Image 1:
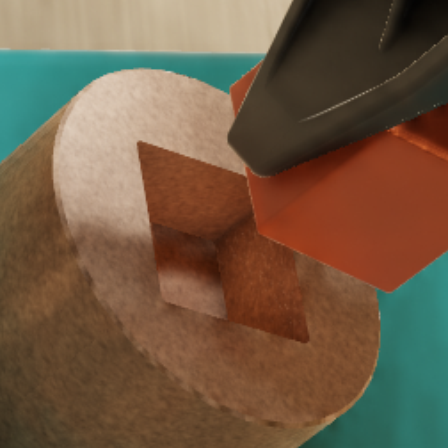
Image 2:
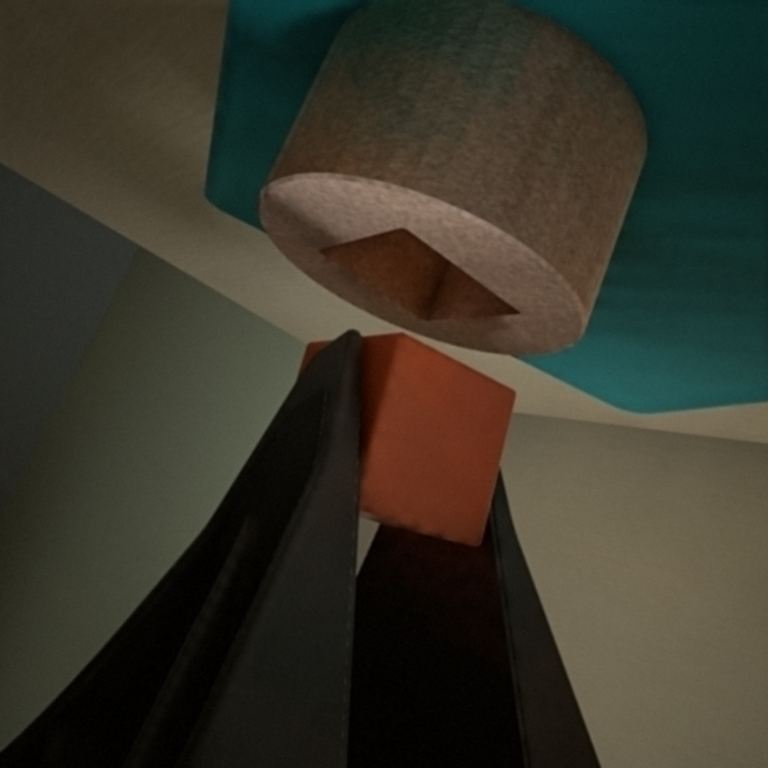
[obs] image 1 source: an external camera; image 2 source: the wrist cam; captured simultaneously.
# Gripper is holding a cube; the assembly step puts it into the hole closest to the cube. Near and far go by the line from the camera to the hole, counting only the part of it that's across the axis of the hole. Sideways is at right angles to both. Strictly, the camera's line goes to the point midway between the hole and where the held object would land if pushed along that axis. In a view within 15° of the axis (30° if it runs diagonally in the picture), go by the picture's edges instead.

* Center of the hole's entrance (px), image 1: (223, 242)
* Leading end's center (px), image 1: (307, 191)
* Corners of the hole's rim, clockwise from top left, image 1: (135, 139), (280, 187), (310, 345), (162, 300)
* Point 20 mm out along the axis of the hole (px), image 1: (302, 177)
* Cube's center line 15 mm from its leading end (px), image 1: (373, 140)
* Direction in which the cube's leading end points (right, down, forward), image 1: [-0.66, 0.55, 0.51]
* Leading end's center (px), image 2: (410, 364)
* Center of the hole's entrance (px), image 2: (415, 280)
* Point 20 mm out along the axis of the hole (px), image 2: (376, 374)
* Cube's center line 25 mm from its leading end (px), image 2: (374, 493)
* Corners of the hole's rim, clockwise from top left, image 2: (315, 250), (403, 226), (522, 314), (424, 321)
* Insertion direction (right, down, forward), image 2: [0.37, -0.90, 0.21]
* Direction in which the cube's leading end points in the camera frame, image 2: [0.27, -0.94, 0.21]
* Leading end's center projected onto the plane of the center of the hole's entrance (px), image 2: (439, 293)
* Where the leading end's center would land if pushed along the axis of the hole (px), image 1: (246, 241)
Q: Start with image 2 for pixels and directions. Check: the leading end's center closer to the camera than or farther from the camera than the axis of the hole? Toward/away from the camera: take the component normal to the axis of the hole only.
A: Farther
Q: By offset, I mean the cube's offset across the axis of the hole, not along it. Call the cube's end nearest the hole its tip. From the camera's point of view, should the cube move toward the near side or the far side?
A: Toward the near side.
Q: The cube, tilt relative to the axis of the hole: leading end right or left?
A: Left
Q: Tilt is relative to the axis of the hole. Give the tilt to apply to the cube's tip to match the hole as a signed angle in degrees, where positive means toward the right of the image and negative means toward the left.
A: +6°
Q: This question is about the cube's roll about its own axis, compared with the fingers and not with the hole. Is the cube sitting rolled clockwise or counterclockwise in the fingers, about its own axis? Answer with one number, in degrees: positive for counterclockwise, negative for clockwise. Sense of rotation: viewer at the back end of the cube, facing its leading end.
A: 0
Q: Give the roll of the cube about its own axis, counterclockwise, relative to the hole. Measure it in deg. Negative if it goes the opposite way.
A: -3
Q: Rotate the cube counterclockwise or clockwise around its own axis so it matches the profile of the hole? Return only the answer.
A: Counterclockwise
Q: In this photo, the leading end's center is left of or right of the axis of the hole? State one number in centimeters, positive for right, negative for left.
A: 0.5
